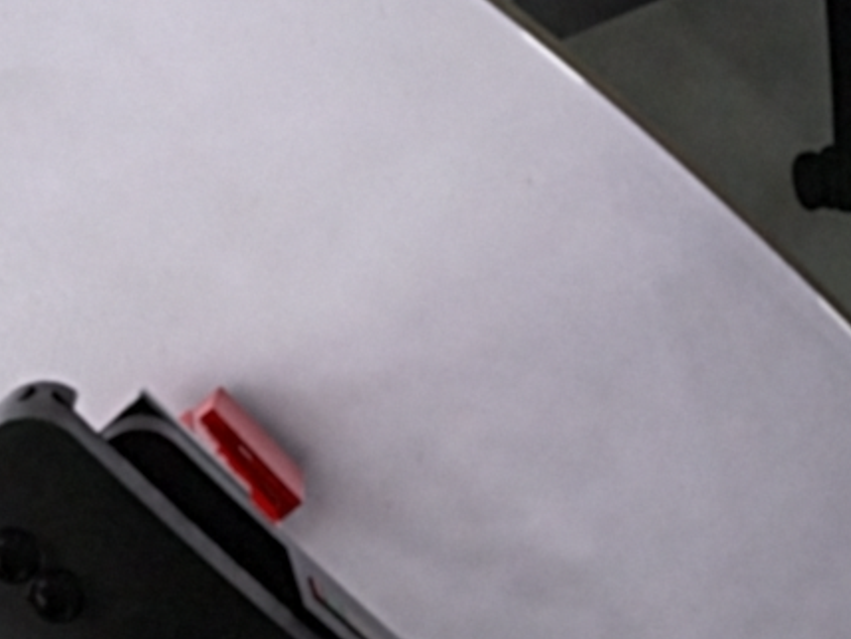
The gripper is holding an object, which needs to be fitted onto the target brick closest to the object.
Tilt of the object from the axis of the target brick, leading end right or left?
left
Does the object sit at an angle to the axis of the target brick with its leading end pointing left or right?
left
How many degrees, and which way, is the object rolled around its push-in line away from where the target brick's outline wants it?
6° clockwise.
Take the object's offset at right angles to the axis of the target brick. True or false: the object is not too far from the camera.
True
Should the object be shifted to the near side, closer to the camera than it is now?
No
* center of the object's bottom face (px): (177, 501)
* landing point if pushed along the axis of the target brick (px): (183, 487)
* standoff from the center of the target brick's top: 8.4 mm
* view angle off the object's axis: 24°
